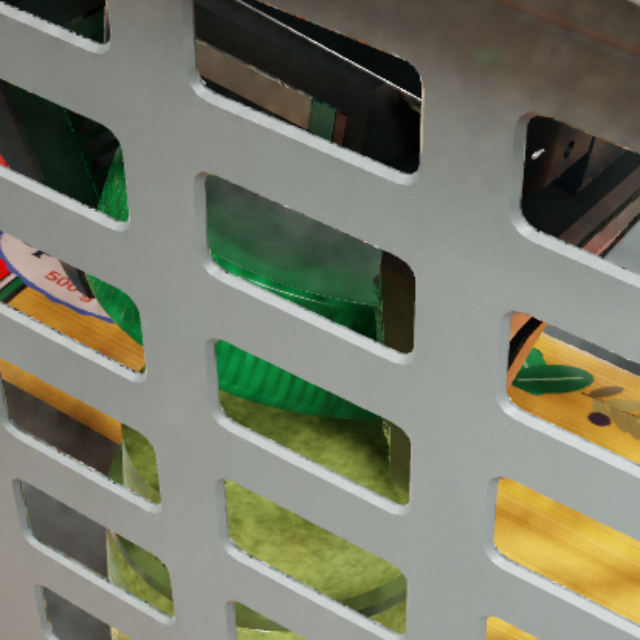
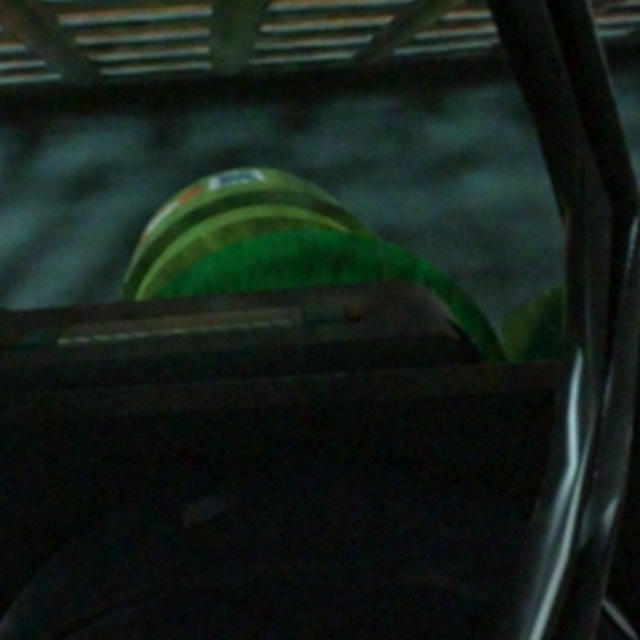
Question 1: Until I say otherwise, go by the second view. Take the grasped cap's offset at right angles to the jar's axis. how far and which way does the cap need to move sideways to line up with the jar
3.7 mm left
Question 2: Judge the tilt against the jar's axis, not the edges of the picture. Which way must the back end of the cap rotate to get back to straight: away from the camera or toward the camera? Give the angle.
Toward the camera, 15°
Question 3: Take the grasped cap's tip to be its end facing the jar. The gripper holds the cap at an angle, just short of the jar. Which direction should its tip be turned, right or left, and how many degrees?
Left, 11 degrees
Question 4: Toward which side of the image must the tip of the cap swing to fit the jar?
Left
